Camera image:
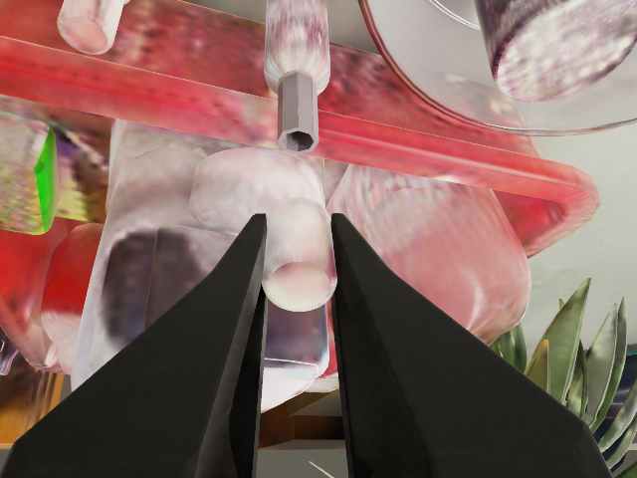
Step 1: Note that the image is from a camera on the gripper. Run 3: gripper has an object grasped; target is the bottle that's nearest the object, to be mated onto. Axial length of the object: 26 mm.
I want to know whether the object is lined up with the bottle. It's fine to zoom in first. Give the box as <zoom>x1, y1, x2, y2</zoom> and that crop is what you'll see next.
<zoom>190, 50, 500, 360</zoom>
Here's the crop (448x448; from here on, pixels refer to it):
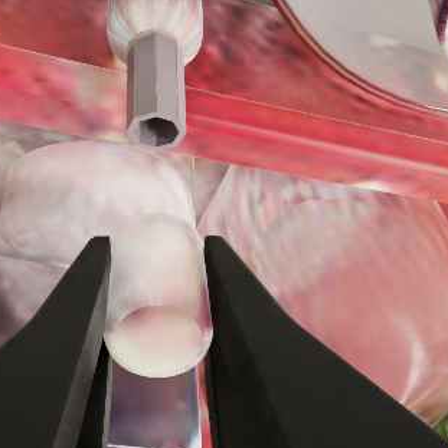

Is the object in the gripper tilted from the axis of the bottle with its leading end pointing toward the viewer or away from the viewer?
away

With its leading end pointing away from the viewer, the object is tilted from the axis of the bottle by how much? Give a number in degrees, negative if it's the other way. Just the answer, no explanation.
28

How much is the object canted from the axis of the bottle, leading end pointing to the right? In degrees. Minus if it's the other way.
1

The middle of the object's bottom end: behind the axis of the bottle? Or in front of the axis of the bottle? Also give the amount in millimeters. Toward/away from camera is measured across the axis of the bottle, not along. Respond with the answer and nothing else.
5 mm in front
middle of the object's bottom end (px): (158, 249)
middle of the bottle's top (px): (156, 132)
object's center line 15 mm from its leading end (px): (158, 298)
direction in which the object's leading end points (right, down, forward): [-0.03, -0.56, 0.83]

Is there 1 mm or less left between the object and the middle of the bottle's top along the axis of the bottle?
no
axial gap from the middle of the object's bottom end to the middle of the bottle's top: 32 mm
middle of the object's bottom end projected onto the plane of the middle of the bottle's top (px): (157, 116)
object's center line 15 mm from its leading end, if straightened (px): (159, 324)
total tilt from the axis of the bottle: 28 degrees
